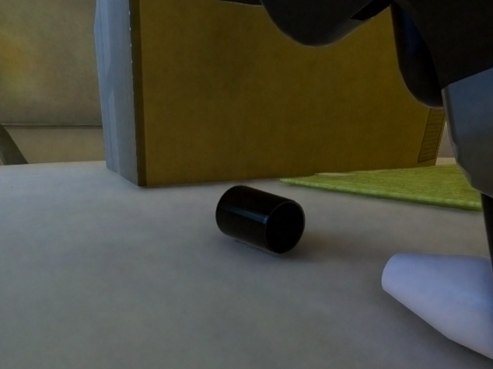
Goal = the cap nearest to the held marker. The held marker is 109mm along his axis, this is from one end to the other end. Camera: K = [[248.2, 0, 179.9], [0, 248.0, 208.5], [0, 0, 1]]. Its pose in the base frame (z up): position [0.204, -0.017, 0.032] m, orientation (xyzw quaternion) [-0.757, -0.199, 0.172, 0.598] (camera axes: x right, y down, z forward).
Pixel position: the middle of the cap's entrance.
[285, 227]
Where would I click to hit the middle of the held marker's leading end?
[393, 272]
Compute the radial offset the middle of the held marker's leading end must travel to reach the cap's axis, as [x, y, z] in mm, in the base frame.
[-0.4, -0.6, 1.9]
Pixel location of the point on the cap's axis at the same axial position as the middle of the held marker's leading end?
[393, 264]
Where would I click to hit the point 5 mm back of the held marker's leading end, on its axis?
[426, 283]
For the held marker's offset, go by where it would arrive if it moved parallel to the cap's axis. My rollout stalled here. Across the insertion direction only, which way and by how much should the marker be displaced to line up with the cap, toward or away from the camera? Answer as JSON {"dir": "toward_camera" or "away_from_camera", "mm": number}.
{"dir": "toward_camera", "mm": 1.4}
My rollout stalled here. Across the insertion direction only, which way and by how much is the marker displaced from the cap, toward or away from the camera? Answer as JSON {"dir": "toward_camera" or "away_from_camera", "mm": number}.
{"dir": "away_from_camera", "mm": 1.4}
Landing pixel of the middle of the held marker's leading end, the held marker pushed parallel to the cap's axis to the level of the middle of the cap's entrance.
[286, 233]
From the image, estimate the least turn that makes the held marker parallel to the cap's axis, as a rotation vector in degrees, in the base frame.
[1, 1, 0]
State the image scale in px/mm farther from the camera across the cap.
2.4
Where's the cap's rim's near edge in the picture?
[268, 221]
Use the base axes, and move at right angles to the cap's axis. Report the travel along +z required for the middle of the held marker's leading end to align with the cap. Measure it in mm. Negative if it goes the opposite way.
1.9
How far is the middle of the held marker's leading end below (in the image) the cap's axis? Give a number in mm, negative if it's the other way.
1.5
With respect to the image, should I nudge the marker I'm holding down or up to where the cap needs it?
up
